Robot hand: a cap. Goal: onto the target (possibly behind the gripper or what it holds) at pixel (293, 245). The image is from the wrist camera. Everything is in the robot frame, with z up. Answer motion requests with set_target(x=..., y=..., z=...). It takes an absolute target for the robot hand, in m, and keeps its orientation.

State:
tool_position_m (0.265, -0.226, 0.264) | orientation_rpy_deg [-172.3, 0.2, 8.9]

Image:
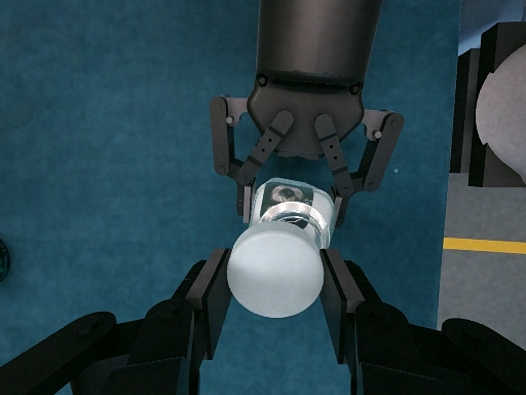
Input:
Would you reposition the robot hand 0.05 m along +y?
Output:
set_target(x=0.265, y=-0.176, z=0.264)
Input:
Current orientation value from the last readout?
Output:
[-172.3, 0.2, 8.9]
